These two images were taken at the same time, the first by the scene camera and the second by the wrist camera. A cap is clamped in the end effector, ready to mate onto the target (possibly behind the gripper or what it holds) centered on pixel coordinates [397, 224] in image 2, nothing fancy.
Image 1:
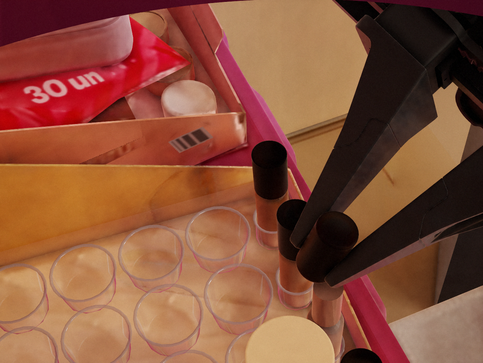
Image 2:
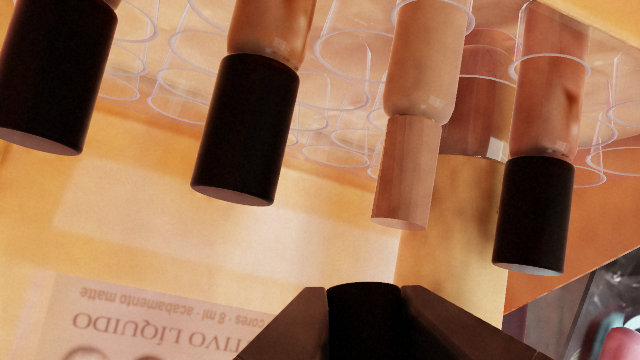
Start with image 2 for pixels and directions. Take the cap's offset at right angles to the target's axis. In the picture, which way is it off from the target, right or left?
left
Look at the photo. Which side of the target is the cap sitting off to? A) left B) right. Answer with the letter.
A
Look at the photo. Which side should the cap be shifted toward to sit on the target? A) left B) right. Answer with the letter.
B
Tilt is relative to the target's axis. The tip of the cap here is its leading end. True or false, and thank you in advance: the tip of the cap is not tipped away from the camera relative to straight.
False
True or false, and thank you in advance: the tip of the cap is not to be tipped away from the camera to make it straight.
True
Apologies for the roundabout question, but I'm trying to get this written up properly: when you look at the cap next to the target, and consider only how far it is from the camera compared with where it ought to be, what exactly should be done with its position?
Move it closer to the camera
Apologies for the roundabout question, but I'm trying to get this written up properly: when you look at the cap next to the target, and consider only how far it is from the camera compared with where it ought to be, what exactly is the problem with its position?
It's too far from the camera
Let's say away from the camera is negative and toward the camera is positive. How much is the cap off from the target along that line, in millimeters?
-2.4 mm
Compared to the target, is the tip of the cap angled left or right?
Left.
